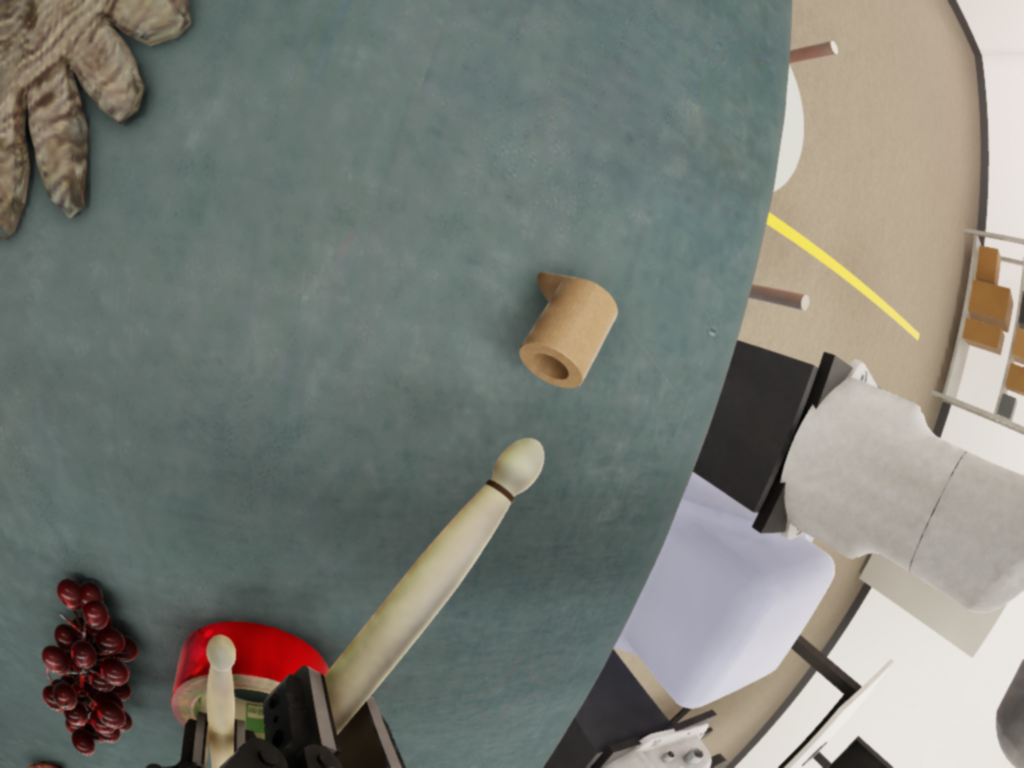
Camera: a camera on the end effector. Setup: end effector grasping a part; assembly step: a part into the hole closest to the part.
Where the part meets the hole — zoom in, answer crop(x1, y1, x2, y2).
crop(380, 280, 660, 560)
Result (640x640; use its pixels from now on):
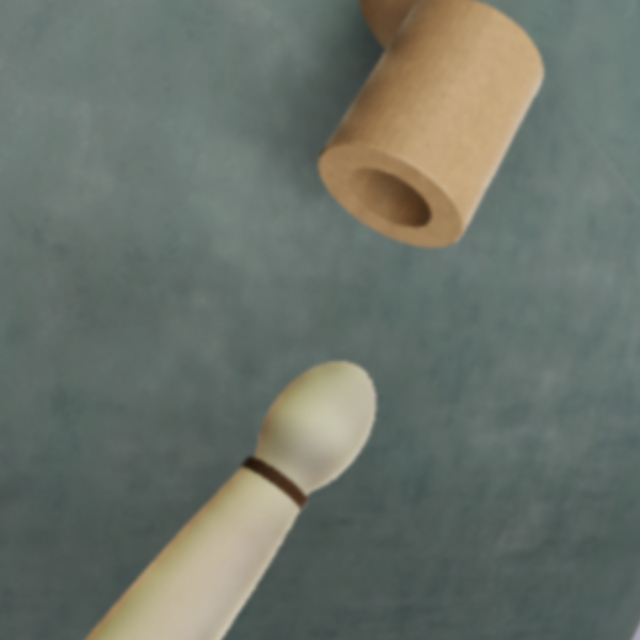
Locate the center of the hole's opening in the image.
[389, 198]
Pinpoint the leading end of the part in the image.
[359, 369]
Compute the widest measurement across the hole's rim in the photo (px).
93 px
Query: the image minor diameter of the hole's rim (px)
43 px
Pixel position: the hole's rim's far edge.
[380, 216]
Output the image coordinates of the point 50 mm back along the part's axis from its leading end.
[163, 630]
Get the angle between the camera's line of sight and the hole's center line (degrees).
63°
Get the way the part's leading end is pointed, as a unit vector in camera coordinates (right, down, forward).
[0.58, -0.73, 0.36]
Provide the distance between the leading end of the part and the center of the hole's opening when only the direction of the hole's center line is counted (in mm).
33.5 mm
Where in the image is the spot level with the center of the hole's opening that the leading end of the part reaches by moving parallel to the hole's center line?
[451, 202]
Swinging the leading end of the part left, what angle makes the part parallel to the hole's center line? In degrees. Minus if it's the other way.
+7
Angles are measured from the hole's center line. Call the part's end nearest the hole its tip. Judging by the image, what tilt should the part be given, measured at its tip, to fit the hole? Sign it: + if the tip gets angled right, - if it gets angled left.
-7°
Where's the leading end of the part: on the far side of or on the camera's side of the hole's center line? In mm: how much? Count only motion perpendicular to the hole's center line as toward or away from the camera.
camera's side, 9.8 mm
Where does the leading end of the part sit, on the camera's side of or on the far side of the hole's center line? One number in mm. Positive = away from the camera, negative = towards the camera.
-9.8
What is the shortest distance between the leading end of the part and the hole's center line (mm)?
13.7 mm
